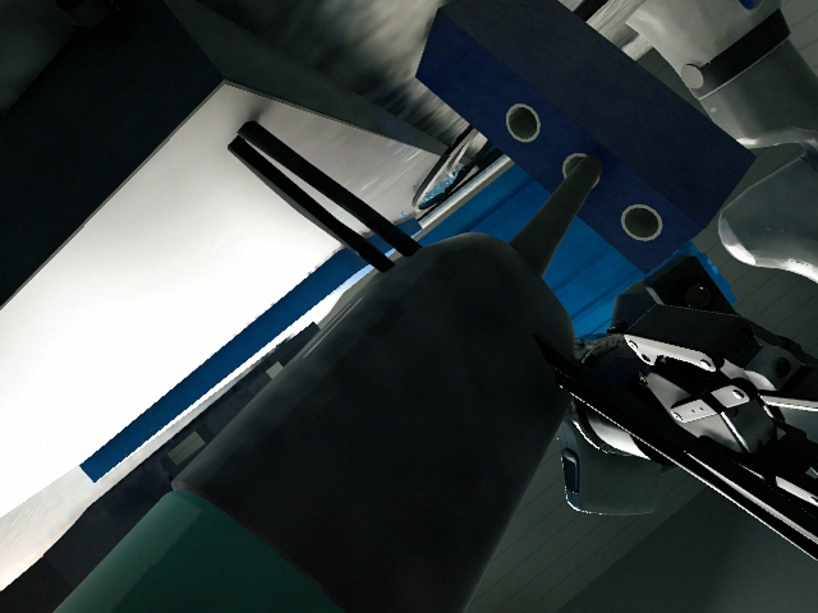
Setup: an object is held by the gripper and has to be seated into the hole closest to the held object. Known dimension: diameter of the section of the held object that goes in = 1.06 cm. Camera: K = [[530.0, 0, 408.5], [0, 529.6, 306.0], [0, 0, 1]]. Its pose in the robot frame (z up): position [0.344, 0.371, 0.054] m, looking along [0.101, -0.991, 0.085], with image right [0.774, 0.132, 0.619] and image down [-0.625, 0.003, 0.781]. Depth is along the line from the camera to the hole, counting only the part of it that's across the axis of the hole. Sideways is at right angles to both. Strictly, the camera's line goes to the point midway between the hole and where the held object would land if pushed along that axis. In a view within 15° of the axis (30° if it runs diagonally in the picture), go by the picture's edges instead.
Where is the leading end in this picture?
(591, 166)
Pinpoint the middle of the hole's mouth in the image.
(580, 172)
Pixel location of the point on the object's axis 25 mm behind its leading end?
(561, 207)
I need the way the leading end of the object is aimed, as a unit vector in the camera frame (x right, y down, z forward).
[0.54, -0.64, 0.55]
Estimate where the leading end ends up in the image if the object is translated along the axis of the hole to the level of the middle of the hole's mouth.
(595, 161)
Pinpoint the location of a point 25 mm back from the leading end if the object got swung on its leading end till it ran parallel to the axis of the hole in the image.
(551, 202)
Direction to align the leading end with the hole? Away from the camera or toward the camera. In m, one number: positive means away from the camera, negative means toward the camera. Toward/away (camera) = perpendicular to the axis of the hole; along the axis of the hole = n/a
+0.0067
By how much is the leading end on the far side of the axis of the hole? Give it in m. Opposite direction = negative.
-0.0067
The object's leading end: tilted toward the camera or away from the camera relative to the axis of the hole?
Away
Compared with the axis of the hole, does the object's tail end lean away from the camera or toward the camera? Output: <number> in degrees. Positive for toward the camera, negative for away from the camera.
+3
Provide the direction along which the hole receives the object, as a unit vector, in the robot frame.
[0.90, -0.43, 0.00]
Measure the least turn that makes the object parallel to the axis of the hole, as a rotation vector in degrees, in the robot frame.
[-3, -6, 4]
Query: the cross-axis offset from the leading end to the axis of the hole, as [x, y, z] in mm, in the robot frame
[-2.9, -6.1, 0.1]
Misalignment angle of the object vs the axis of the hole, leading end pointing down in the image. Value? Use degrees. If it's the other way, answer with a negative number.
-7
